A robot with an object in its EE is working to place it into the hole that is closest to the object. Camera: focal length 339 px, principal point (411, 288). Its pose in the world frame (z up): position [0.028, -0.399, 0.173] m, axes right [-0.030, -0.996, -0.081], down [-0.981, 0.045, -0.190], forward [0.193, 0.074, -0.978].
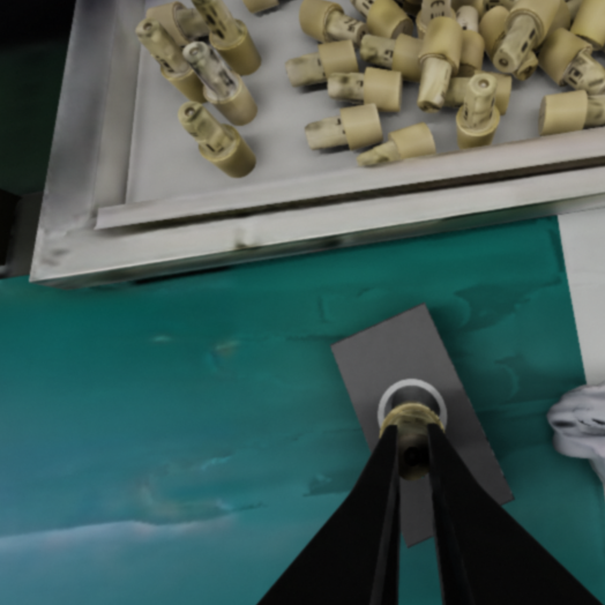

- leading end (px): (411, 426)
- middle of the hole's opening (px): (412, 415)
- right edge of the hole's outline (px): (441, 415)
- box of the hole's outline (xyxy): [383, 385, 440, 446]
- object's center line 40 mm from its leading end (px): (413, 455)
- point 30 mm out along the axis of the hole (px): (404, 431)
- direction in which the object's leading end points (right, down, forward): [-0.01, 0.20, 0.98]

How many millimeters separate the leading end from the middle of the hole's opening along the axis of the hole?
Hard to tell when looking along the axis: roughly 0 to 11 mm. A side view would settle it.
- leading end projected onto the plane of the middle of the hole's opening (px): (412, 425)
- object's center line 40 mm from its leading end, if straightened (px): (400, 456)

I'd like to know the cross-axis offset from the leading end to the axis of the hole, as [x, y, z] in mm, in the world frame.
[4.0, 0.0, 0.0]

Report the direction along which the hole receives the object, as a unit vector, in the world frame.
[0.00, 0.00, -1.00]

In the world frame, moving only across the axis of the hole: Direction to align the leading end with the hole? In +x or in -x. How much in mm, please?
+x, 4.0 mm

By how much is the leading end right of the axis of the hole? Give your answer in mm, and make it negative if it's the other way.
+0.1

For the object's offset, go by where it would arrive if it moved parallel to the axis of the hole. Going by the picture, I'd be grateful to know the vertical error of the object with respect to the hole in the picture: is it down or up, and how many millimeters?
Down, 4.0 mm

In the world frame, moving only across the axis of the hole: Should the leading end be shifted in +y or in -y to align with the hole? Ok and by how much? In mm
0.0 mm

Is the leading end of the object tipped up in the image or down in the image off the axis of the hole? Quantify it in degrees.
down, 1 degree

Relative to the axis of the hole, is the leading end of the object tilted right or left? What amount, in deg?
left, 5 degrees

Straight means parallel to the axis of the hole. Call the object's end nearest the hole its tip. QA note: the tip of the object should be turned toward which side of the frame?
Right
